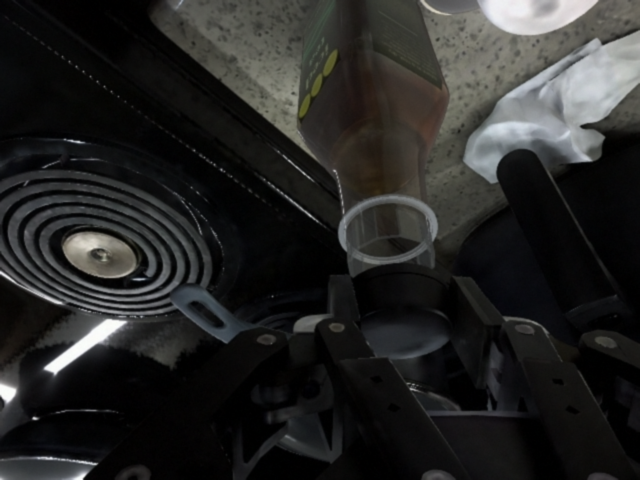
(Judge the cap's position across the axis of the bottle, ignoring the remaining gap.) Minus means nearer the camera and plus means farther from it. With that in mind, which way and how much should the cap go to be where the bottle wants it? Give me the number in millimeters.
-7 mm
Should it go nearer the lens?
Yes
